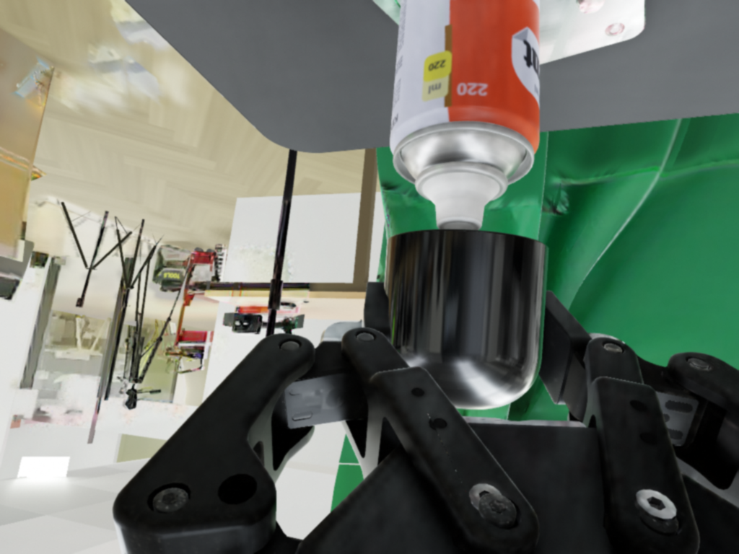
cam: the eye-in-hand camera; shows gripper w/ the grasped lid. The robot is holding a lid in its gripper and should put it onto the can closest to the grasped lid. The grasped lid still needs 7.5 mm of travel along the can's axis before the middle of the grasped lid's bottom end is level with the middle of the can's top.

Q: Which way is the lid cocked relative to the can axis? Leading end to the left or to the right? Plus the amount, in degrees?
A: Right, 1°

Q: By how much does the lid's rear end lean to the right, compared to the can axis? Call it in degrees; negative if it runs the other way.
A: -1

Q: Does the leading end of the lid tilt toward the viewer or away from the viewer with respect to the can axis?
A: Toward

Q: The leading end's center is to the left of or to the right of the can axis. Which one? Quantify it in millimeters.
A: Right, 2.4 mm

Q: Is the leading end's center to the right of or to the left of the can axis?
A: Right

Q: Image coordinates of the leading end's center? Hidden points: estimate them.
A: (465, 246)

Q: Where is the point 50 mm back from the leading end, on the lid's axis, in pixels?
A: (455, 396)

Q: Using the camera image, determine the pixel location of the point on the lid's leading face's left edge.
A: (387, 242)

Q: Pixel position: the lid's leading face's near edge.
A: (466, 229)

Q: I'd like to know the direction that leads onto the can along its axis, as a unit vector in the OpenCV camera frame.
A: [0.08, -0.97, 0.23]

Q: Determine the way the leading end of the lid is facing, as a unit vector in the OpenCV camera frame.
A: [0.09, -0.99, 0.11]

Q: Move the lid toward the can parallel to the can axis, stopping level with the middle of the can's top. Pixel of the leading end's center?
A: (465, 225)

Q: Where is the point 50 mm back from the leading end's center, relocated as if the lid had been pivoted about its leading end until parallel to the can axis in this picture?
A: (459, 397)
